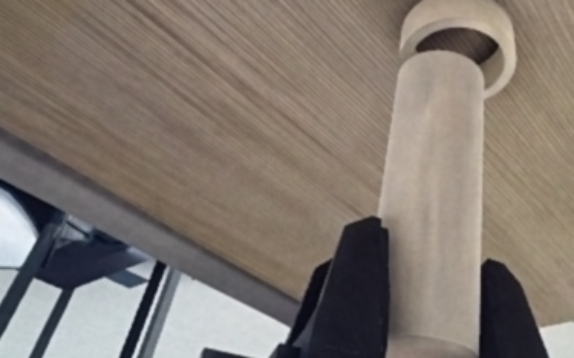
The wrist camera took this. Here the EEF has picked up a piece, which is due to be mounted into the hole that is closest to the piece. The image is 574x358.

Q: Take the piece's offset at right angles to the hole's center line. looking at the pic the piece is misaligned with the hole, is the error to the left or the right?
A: to the left

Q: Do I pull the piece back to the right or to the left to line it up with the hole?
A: right

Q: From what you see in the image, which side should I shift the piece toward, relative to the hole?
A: The right

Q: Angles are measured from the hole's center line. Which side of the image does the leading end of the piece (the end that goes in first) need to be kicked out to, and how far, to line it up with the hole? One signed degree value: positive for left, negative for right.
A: 3°

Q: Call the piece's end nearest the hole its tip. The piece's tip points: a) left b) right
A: b

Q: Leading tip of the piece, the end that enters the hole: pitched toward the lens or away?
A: Toward the lens
